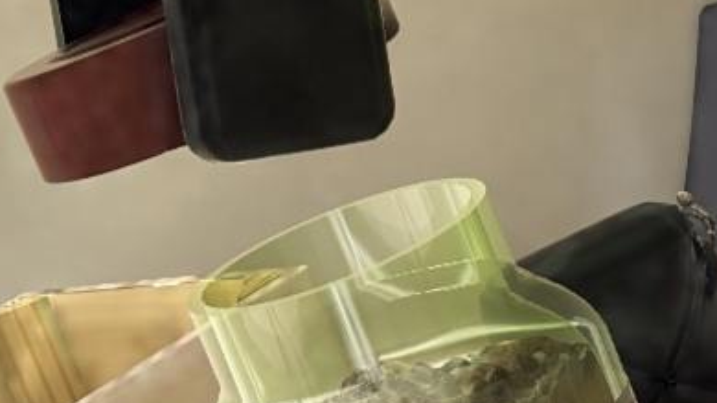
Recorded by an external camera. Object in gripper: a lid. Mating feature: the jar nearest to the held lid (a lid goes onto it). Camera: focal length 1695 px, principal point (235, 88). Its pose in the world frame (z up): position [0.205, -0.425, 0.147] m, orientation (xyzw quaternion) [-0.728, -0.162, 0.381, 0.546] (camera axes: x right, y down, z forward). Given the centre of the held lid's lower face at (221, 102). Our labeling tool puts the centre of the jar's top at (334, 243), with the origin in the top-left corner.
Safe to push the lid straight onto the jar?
Not yet. Shift the lid 6 mm to the right and 2 mm away from the viewer. Then slide it straight on.
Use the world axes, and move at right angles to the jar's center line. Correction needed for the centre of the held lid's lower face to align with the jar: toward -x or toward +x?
+x
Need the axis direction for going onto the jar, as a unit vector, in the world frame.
[0.00, 0.00, -1.00]
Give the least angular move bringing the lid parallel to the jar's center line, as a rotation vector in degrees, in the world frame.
[-1, 0, 0]
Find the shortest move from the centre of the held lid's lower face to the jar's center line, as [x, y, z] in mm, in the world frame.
[2.7, 5.7, 0.0]
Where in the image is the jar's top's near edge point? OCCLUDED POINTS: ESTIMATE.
(351, 279)
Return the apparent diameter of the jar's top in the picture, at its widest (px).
322 px
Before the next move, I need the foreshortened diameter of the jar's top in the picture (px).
71 px
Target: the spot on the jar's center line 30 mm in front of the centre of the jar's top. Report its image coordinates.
(240, 12)
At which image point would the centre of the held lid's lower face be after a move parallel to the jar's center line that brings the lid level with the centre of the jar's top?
(289, 266)
